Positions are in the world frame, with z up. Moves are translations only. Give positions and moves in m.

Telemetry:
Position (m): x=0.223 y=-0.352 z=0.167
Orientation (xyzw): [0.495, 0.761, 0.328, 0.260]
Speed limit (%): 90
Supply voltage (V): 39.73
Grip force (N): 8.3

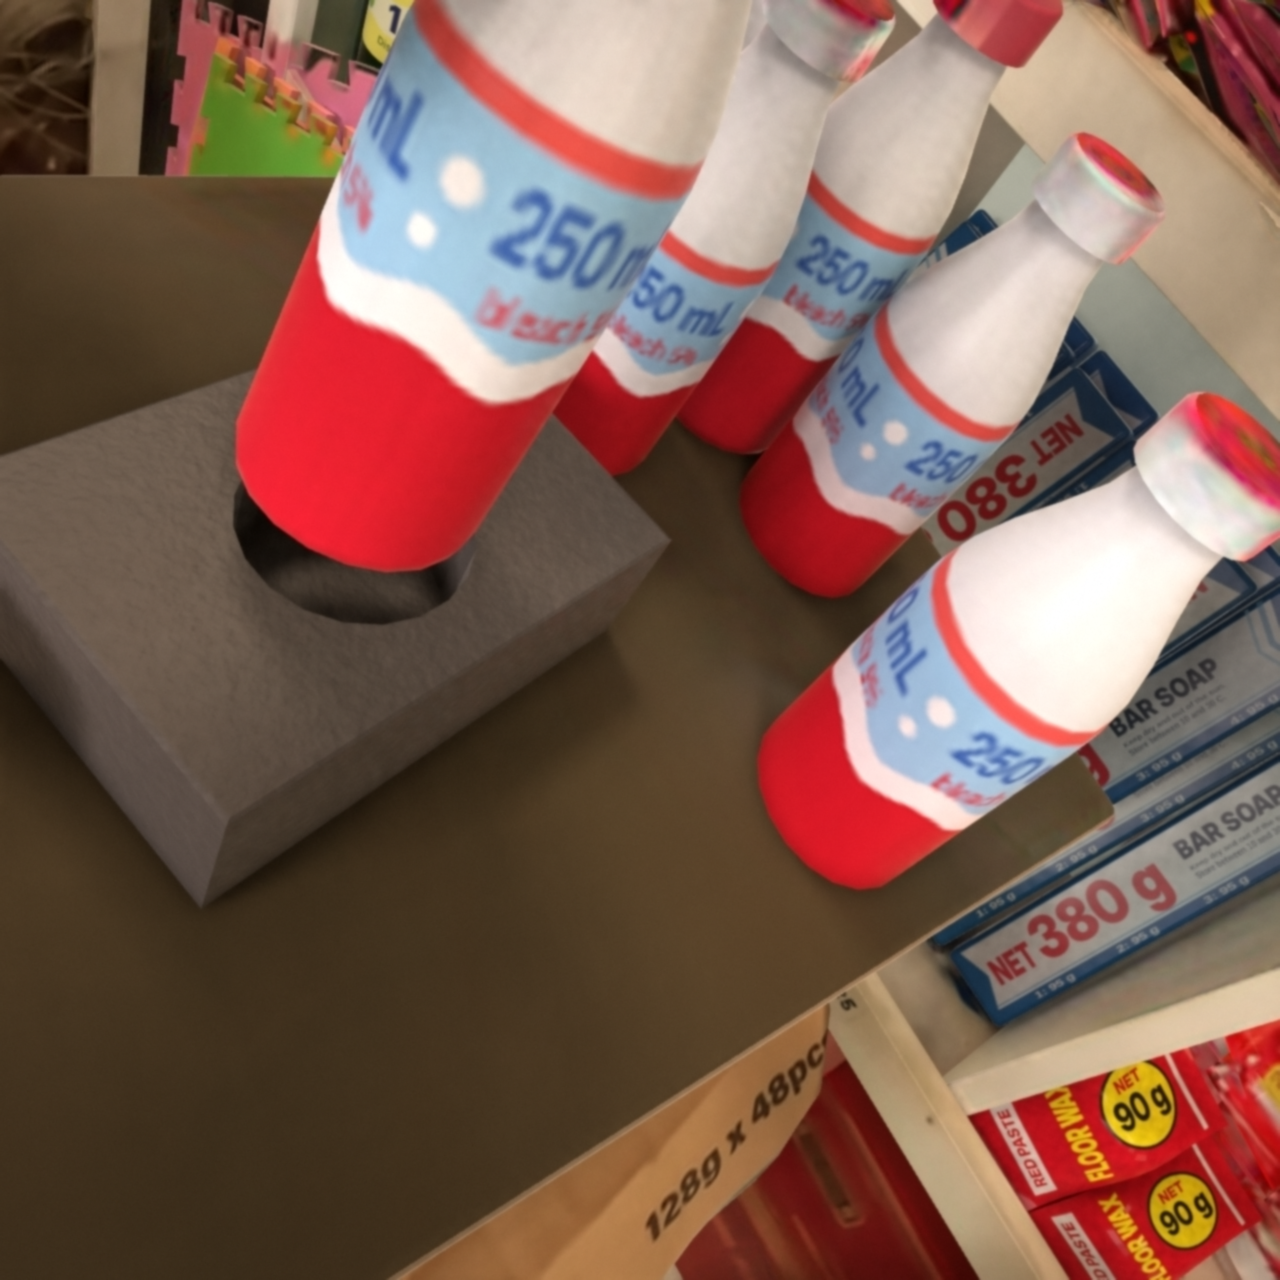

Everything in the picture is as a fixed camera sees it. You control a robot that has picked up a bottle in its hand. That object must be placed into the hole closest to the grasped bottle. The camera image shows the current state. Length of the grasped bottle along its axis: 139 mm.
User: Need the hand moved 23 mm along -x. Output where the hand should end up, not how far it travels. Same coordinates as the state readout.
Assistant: x=0.200 y=-0.352 z=0.167
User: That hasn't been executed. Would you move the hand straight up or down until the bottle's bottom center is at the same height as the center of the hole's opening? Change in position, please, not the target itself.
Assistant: x=0.000 y=0.000 z=-0.013
